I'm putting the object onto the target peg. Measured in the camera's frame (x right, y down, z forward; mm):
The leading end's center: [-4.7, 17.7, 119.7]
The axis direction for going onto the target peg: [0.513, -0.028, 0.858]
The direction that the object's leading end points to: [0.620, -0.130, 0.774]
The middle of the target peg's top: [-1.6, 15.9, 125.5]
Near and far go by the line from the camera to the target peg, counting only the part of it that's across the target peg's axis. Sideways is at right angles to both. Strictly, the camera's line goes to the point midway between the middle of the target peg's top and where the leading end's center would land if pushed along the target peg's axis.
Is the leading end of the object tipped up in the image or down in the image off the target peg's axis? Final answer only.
up

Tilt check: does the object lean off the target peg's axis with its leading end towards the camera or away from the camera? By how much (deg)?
towards, 9°

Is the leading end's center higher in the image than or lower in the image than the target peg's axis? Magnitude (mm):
lower, 1.7 mm
